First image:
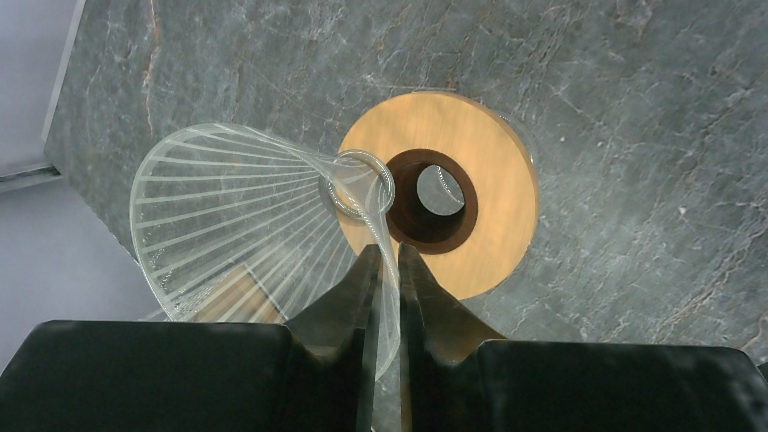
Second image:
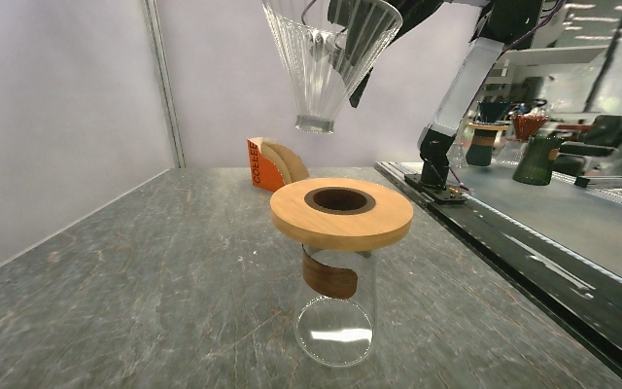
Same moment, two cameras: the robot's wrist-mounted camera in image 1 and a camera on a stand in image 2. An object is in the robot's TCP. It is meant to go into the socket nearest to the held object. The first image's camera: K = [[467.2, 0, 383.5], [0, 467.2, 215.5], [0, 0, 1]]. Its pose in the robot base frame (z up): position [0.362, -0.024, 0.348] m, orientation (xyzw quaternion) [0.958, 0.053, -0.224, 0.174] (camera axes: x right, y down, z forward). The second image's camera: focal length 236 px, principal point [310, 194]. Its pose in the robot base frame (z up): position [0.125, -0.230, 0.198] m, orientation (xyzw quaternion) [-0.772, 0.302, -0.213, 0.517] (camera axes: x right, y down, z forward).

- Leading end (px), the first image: [360, 184]
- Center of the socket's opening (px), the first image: [423, 203]
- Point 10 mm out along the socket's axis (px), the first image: [416, 208]
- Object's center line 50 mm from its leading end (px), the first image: [302, 236]
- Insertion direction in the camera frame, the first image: [0.45, -0.31, 0.84]
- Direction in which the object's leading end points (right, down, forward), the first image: [0.37, -0.42, 0.83]
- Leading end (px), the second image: [314, 130]
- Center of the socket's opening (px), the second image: [339, 198]
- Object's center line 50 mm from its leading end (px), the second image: [324, 62]
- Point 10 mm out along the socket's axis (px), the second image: [340, 187]
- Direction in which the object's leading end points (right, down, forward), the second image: [-0.15, 0.91, 0.39]
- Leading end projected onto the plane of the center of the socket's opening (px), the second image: [312, 193]
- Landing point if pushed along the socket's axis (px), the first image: [410, 158]
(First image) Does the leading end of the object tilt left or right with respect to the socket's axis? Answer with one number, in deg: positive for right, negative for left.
-5
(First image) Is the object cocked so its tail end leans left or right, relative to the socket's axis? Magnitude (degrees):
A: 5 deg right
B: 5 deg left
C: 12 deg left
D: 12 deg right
A
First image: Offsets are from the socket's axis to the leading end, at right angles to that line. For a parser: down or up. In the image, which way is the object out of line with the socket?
up
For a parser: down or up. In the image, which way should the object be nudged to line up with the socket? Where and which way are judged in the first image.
down
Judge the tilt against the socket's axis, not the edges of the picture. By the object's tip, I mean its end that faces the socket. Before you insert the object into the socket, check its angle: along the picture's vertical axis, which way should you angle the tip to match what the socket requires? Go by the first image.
Down
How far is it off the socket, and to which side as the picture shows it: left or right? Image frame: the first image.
8.3 mm to the left
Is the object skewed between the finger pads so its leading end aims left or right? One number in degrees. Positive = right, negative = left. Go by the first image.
20
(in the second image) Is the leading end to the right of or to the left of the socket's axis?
Left
